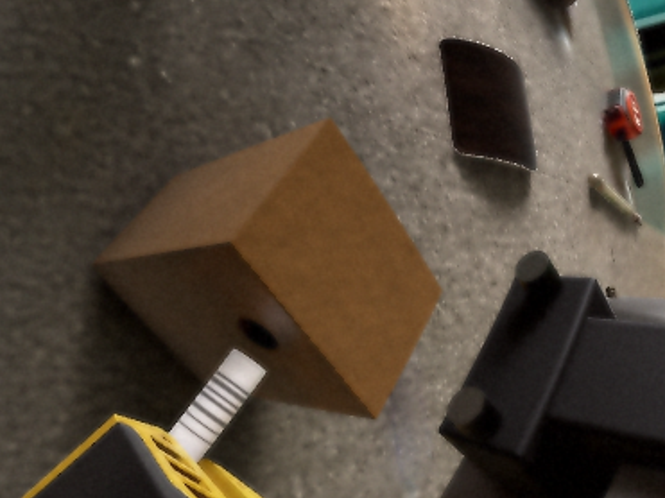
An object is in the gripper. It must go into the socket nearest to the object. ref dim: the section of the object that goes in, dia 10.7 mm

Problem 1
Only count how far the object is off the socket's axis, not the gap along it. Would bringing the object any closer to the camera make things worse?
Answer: Yes
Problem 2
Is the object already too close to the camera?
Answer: Yes
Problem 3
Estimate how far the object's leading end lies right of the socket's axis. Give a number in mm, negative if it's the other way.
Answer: +2.5
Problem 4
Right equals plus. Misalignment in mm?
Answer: 2.5 mm
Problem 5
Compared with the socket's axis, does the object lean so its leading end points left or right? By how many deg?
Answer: right, 1 degree
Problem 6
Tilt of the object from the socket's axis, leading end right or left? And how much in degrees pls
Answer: right, 1 degree
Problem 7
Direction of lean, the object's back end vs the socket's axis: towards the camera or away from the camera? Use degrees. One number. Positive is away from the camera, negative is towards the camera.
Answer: +15
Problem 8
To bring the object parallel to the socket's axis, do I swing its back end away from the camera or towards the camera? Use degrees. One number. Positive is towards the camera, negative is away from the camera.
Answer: +15
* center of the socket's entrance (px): (257, 334)
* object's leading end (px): (249, 360)
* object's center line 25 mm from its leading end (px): (192, 435)
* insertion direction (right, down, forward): [0.58, -0.67, 0.47]
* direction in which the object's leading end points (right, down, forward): [0.60, -0.76, 0.23]
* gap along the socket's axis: 9.4 mm
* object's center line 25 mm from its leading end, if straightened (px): (194, 435)
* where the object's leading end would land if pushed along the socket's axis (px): (268, 334)
